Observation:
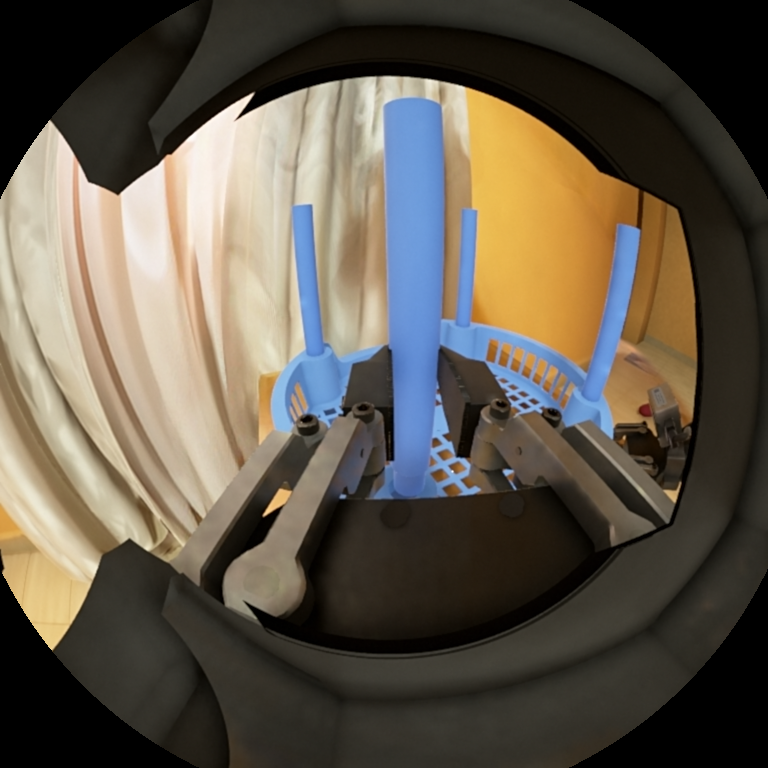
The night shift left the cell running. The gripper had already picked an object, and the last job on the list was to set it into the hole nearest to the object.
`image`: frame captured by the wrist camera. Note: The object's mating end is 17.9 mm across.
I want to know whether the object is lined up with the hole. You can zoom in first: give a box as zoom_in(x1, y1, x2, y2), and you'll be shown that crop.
zoom_in(330, 370, 470, 510)
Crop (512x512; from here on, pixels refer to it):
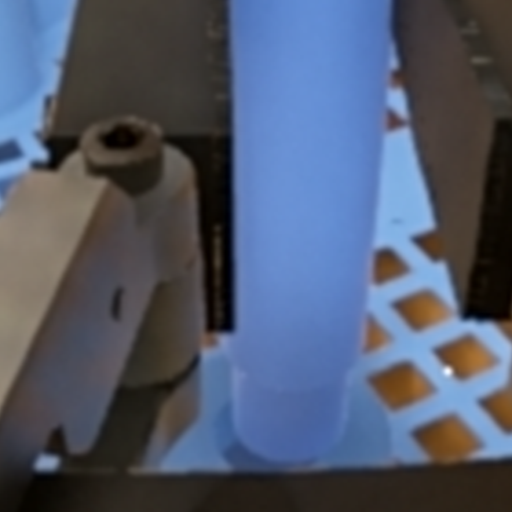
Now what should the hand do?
Shift the object 2.8 mm to the left and 1.9 mm toward the viewer. Then slide it straight in.
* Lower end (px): (289, 422)
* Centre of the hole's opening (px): (270, 431)
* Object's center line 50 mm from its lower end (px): (300, 180)
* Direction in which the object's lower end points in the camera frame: [0.03, 0.86, 0.51]
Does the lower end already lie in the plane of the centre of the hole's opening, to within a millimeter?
Yes
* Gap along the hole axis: 0.3 mm
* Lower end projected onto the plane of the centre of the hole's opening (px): (289, 423)
